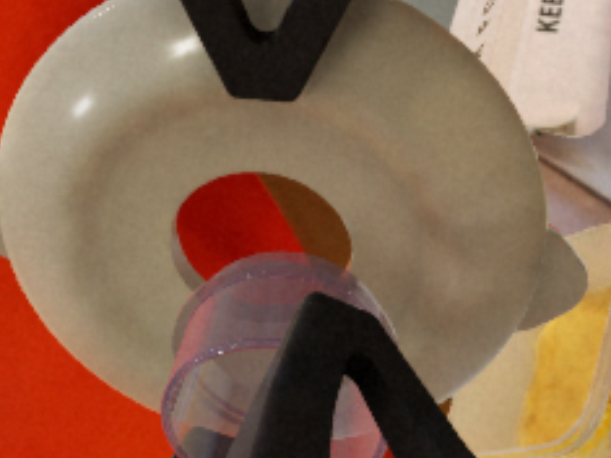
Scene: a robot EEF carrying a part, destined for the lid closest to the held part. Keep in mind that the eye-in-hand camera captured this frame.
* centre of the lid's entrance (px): [256, 267]
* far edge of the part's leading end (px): [273, 396]
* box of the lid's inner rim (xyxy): [72, 90, 450, 403]
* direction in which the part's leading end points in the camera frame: [0.06, -0.53, 0.85]
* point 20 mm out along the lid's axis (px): [243, 321]
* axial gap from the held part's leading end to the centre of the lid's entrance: 24.5 mm
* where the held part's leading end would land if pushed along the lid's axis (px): [300, 262]

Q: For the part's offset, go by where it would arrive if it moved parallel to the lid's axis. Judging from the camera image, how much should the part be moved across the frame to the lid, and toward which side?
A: 9.8 mm toward the left

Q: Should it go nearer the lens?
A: No

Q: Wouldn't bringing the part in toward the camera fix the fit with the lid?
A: No
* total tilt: 1.4°
